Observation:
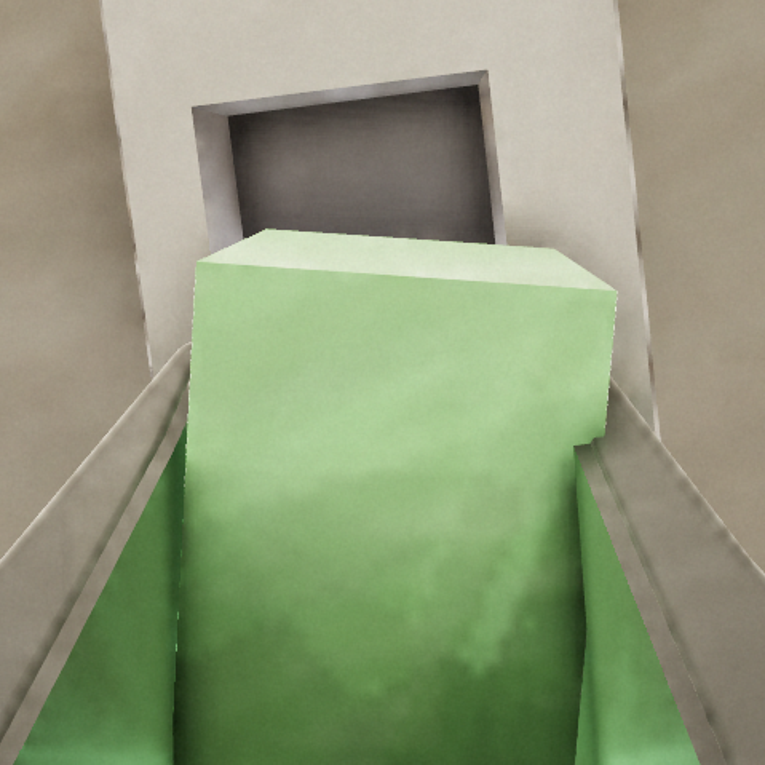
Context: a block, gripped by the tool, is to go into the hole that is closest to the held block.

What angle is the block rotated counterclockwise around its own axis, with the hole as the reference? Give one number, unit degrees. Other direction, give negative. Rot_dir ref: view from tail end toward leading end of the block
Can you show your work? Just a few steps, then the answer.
Across its leading end, its midline runs from x=254, y=438 to x=537, y=459
Matched to the hole, that would run from x=255, y=464 to x=536, y=434
So it's rolled about 11° clockwise
Answer: -11

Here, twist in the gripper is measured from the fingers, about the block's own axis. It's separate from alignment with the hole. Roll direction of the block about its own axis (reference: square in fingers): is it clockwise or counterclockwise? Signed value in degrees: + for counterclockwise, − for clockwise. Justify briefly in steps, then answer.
Across its leading end, its midline runs from x=254, y=438 to x=537, y=459
Square in the fingers, that would run from x=254, y=453 to x=537, y=445
So it's rolled about 6° clockwise
Answer: -6

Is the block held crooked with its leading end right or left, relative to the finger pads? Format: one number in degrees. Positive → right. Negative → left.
0

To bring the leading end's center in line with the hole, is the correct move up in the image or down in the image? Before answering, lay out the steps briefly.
Leading end at x=394, y=449, hole at x=364, y=304
Gap along the axis ≈ 3.5 mm
Pushed straight in, it lands at x=395, y=441
Its miss has a component of 136.5 px down in the image
Scale that way ≈ 10.58 px/mm
Offset = 136.5 / 10.58 = 12.9 mm
Answer: Up

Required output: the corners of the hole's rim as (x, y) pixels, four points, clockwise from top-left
x=190, y=106, x=487, y=69, x=534, y=498, x=246, y=527

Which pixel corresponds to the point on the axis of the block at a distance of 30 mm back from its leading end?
x=386, y=548

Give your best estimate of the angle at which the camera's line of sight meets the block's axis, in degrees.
13°

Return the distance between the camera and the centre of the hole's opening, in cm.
11.9 cm

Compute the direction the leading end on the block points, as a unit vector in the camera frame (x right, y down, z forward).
[0.05, -0.11, 0.99]

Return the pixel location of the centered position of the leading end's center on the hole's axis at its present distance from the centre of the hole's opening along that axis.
x=362, y=308
